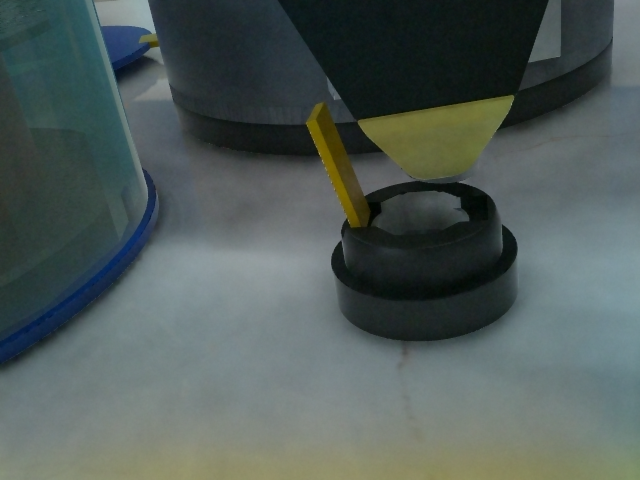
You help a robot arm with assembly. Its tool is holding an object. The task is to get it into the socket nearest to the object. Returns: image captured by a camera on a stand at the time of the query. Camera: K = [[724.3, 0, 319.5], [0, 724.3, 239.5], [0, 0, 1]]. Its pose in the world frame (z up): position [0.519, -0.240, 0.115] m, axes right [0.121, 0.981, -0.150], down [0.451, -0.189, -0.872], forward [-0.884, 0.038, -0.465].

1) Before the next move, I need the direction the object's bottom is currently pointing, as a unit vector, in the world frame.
[-0.03, -0.09, -1.00]
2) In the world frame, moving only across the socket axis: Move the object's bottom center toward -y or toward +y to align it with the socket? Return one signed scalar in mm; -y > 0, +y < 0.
8.4
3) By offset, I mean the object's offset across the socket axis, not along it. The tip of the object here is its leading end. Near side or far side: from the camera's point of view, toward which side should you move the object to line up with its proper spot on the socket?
Near side
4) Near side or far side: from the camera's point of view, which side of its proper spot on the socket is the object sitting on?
Far side
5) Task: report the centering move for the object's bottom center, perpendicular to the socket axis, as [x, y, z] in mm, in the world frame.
[14.3, -8.4, 0.0]
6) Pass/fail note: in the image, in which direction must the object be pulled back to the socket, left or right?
Left
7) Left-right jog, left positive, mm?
5.0 mm
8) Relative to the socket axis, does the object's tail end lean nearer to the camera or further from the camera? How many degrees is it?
0 degrees
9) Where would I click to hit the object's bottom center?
[439, 167]
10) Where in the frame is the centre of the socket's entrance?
[425, 210]
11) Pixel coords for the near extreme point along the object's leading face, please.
[441, 184]
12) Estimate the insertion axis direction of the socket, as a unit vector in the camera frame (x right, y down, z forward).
[0.15, 0.87, 0.47]
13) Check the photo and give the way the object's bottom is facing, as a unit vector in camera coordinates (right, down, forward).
[0.06, 0.87, 0.48]
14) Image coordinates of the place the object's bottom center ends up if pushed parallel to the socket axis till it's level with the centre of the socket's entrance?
[441, 184]
